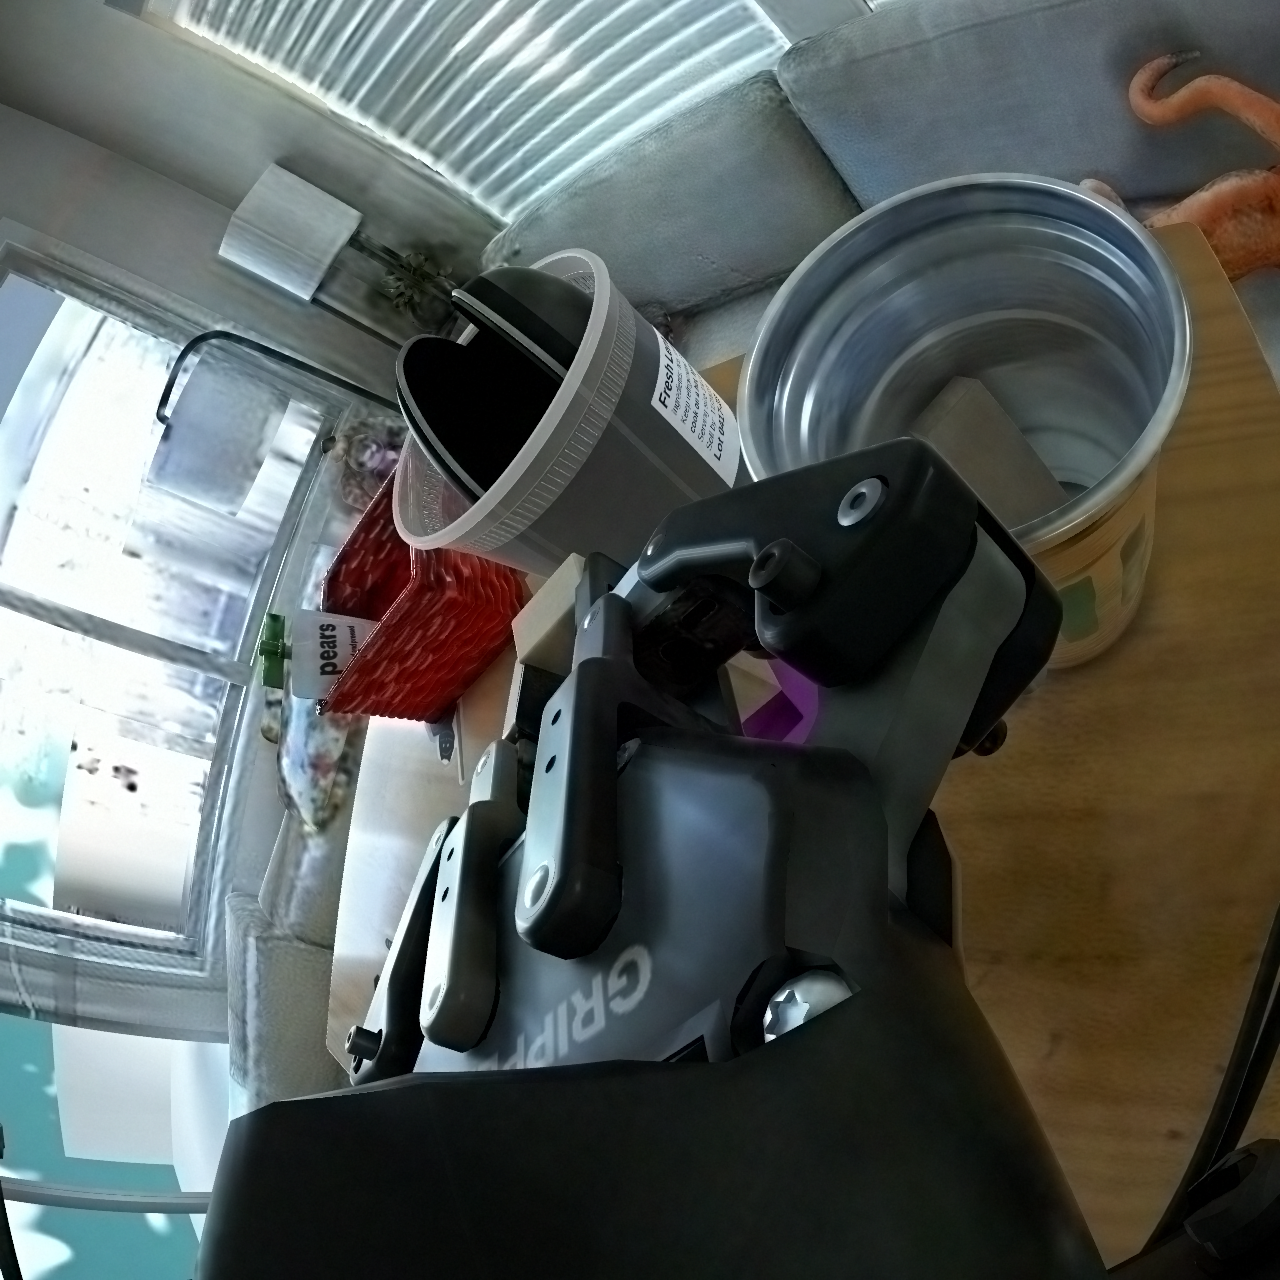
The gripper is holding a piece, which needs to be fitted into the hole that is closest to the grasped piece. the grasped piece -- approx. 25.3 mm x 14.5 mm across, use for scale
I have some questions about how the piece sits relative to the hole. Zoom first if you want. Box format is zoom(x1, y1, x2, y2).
zoom(440, 430, 940, 930)
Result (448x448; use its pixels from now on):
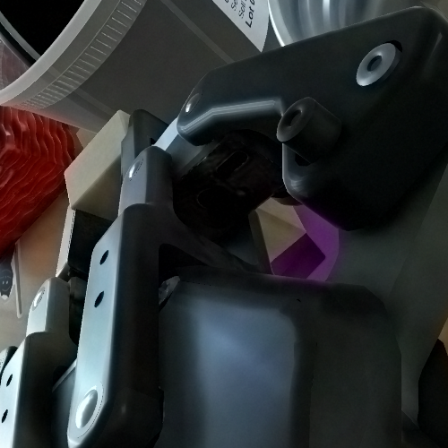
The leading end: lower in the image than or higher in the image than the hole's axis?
higher
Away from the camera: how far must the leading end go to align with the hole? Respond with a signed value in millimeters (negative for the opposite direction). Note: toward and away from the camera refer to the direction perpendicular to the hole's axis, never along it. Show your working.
Leading end at [271, 239], hole at [290, 267]
Gap along the axis ≈ 27.8 mm
Pushed straight in, it lands at [312, 255]
Its miss has a component of 15.7 px nearer to the camera
Scale that way ≈ 2.17 px/mm
Offset = 15.7 / 2.17 = 7.2 mm
Final answer: 7.2
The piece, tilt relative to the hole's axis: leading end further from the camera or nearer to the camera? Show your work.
If it were straight, the piece would be seen about 37° from end-on
It's seen about 41° from end-on
Its rear end leans 41 - 37 = 4° further from the camera, so its leading end points nearer to the camera
Final answer: nearer
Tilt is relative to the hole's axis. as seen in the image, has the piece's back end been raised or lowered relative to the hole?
it's been raised.
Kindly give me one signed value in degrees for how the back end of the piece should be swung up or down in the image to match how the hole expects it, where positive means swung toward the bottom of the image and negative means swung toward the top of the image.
+2°
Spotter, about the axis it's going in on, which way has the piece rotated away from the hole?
Clockwise
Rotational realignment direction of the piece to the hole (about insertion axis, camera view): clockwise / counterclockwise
counterclockwise
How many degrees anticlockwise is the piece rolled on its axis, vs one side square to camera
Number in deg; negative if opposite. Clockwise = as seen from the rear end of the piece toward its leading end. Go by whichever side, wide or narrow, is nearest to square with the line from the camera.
-33
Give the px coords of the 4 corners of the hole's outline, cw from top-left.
[302, 228], [326, 257], [278, 307], [257, 277]
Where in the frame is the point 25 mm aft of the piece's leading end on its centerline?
[224, 217]
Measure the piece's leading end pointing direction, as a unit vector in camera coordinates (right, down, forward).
[0.71, 0.33, 0.63]
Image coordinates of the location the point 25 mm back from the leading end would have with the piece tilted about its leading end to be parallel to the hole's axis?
[227, 221]
